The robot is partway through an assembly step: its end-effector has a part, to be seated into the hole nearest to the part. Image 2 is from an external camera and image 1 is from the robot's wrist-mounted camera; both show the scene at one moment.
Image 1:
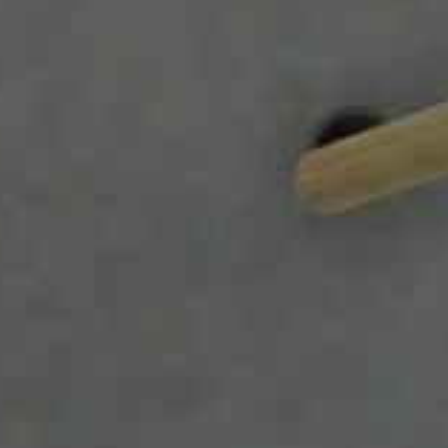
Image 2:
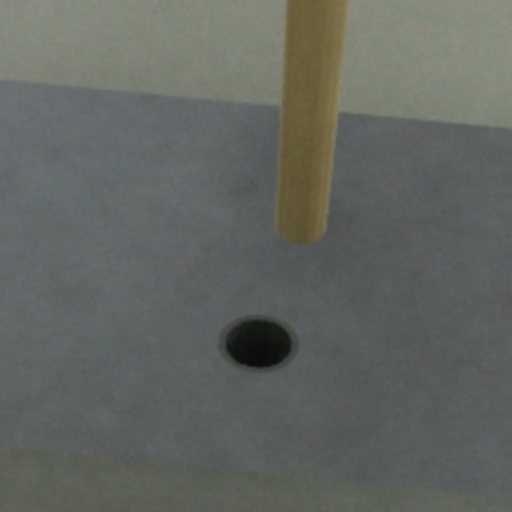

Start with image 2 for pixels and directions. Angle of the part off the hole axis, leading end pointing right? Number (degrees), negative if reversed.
-0.7

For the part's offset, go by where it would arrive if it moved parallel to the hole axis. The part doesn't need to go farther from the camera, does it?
No, it doesn't.

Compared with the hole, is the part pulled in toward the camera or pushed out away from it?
Pushed out

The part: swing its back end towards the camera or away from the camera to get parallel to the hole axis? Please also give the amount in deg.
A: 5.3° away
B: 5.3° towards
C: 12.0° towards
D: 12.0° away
D

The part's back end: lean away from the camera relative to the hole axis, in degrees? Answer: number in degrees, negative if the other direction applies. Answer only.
-12.0

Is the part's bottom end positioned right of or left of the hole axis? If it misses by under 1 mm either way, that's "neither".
Right

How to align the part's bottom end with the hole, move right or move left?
Left
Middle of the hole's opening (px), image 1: (354, 155)
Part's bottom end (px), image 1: (319, 183)
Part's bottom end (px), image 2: (300, 227)
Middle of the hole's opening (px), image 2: (258, 343)
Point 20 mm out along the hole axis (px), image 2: (263, 188)
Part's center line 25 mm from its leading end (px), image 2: (313, 54)
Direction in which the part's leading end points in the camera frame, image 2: [-0.06, 0.47, 0.88]
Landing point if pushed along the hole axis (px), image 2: (296, 299)
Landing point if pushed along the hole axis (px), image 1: (267, 186)

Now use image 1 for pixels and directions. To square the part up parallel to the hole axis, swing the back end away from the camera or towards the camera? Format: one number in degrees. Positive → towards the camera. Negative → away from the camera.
8.1
